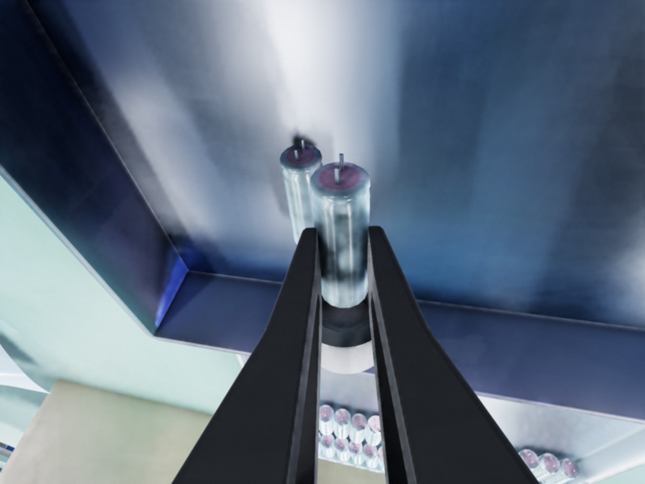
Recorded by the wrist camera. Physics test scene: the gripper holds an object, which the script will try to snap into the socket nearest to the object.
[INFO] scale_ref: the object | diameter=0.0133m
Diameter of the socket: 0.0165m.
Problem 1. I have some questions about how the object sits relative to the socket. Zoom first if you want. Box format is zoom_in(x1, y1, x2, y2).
zoom_in(240, 180, 450, 390)
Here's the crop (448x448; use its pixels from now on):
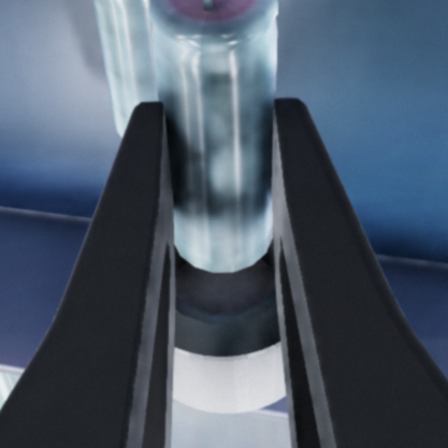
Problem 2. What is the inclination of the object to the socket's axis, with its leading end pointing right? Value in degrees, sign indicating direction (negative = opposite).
-1
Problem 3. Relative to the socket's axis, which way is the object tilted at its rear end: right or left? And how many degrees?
right, 1°
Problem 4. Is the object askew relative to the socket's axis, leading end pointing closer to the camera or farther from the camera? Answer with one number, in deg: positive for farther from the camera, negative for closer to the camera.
-5
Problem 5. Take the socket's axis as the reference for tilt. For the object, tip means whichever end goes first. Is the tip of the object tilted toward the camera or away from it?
toward
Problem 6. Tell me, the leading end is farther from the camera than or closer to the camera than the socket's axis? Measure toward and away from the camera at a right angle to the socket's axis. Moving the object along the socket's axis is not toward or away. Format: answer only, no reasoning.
farther
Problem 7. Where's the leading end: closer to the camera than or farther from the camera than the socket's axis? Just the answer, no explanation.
farther
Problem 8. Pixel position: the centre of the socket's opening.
[222, 259]
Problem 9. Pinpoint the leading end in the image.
[222, 236]
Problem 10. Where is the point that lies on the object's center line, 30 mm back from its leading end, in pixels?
[215, 69]
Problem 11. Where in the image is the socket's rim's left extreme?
[161, 264]
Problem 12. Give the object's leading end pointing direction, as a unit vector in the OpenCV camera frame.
[0.06, 0.70, 0.71]
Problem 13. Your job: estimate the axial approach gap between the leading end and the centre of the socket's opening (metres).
0.0026 m
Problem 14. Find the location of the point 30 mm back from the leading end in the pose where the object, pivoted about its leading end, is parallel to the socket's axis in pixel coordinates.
[211, 86]
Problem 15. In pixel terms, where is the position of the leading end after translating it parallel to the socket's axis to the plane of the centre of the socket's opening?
[223, 246]
